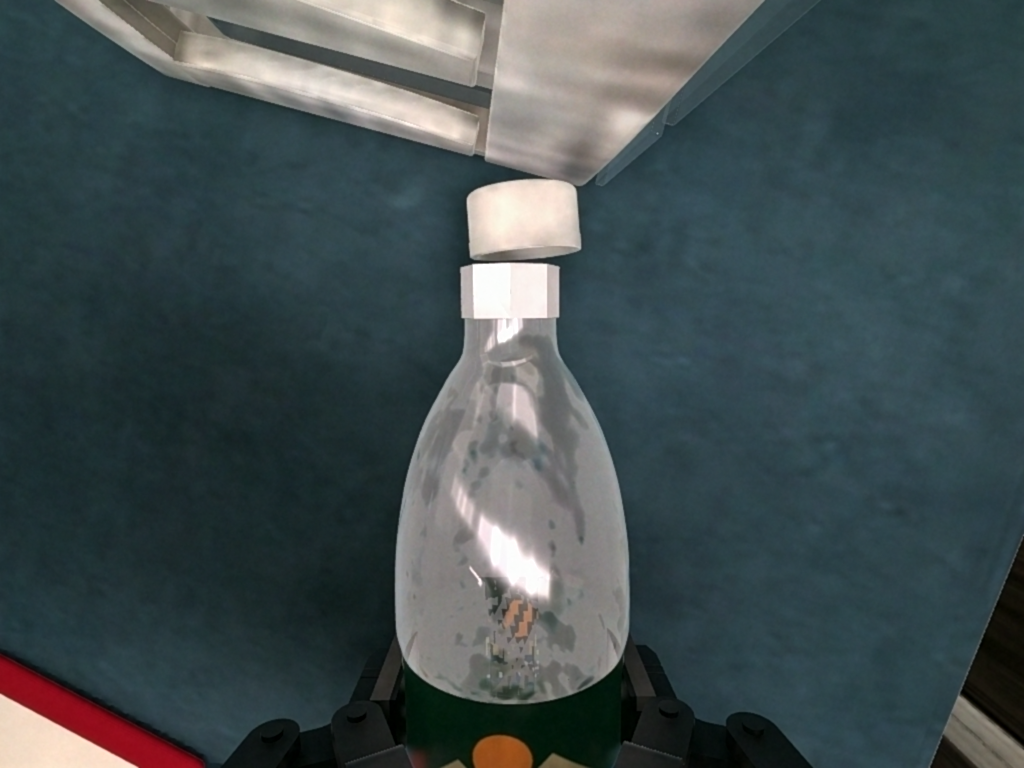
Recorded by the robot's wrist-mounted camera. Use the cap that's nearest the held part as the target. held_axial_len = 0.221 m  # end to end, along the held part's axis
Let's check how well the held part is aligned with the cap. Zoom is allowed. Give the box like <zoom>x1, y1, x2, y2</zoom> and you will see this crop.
<zoom>330, 150, 760, 580</zoom>
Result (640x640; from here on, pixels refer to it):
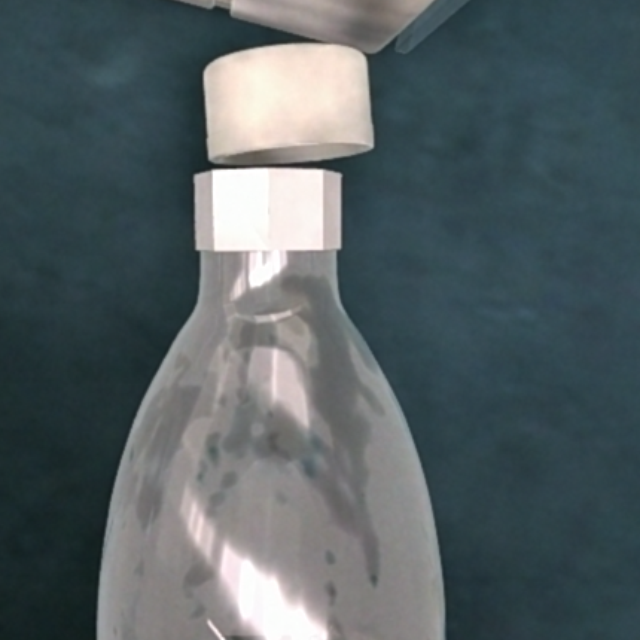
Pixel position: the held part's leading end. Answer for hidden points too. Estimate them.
[267, 173]
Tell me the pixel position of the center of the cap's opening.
[291, 154]
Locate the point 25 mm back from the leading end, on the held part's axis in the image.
[268, 309]
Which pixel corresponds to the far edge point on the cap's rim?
[290, 161]
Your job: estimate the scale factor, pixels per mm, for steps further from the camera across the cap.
0.6
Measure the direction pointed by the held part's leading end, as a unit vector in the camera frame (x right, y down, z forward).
[-0.01, -0.99, -0.14]
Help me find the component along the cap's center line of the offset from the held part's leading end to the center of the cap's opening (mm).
4.2
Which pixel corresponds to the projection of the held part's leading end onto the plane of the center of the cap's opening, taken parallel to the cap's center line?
[266, 150]
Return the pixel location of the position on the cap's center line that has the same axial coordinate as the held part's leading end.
[292, 176]
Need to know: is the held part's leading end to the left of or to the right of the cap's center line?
Left
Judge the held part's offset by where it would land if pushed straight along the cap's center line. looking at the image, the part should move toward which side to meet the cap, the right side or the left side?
the right side
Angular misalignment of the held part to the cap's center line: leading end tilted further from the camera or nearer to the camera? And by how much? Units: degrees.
0.9° nearer
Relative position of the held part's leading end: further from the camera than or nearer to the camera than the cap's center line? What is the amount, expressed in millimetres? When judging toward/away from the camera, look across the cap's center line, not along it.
Can't tell exactly from this view: probably between 16.0 mm nearer and 4.0 mm nearer. A closer look or another angle would help.
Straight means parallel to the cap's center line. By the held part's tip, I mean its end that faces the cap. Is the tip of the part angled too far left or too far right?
Too far right
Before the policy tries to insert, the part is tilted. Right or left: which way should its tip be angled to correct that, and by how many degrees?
Left, 4.0 degrees
